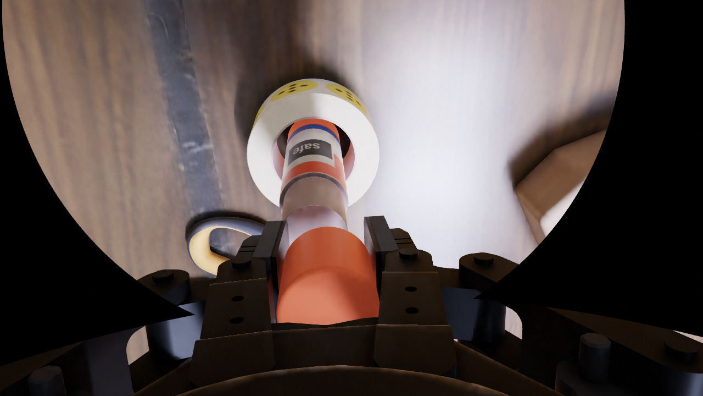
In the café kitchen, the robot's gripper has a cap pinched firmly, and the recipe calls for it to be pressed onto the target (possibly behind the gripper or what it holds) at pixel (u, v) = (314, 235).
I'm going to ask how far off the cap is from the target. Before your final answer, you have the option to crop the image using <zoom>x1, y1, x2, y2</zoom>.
<zoom>160, 136, 420, 396</zoom>
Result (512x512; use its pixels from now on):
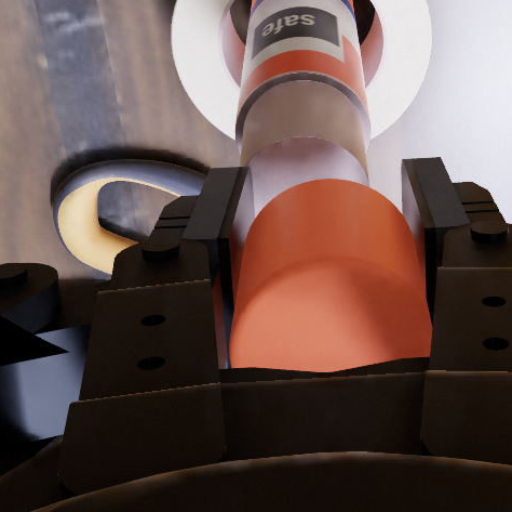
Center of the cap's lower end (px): (329, 259)
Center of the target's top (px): (303, 196)
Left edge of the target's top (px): (235, 198)
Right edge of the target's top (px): (371, 194)
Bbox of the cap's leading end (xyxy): [243, 178, 415, 336]
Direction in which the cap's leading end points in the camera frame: [-0.06, -0.29, 0.95]
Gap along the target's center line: 23.0 mm
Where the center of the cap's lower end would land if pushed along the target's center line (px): (326, 185)
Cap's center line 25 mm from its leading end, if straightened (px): (334, 366)

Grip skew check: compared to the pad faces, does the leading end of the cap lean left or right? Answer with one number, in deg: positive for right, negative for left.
0

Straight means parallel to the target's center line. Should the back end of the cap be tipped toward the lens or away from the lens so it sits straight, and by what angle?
Away from the lens, 10°

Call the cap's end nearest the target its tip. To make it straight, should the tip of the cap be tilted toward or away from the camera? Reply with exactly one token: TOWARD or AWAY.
TOWARD

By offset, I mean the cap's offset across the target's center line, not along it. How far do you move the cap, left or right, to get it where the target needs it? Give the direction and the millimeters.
4.1 mm left

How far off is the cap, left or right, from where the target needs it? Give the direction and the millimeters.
4.1 mm right

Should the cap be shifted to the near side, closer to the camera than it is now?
No

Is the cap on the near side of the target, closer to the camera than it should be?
Yes
